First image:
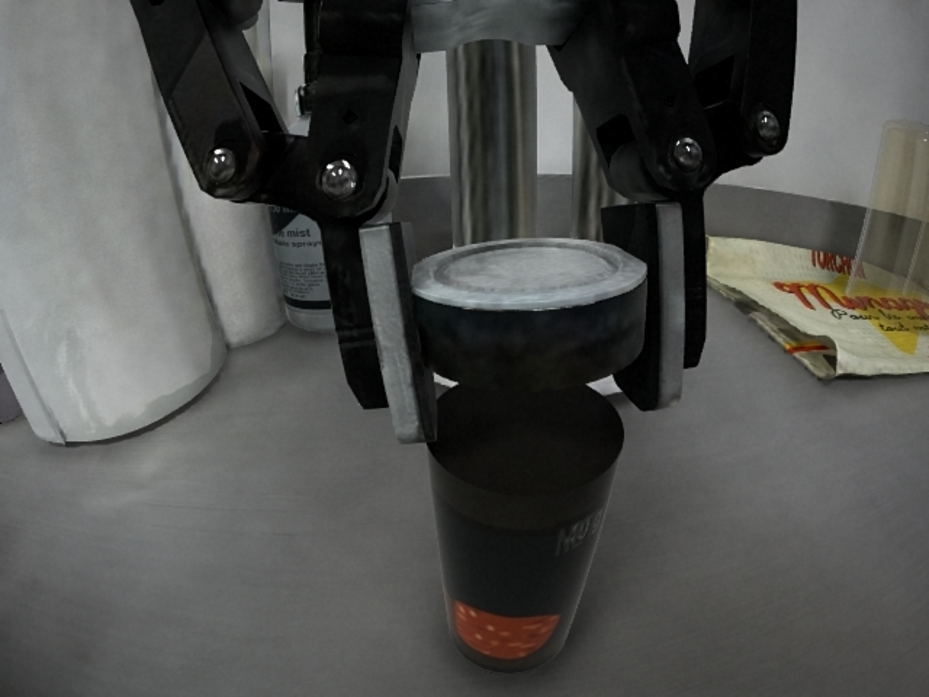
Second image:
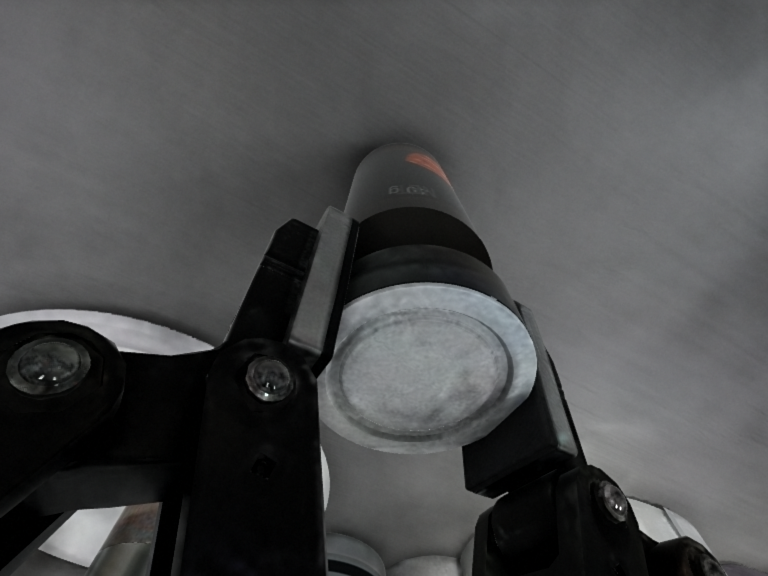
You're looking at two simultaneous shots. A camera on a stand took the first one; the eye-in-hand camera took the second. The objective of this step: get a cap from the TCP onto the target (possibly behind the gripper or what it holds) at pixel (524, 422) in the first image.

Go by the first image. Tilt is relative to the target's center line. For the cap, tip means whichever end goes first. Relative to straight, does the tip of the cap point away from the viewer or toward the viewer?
toward
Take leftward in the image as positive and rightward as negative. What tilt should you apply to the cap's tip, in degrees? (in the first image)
4°
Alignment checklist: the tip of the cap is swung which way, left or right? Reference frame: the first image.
right
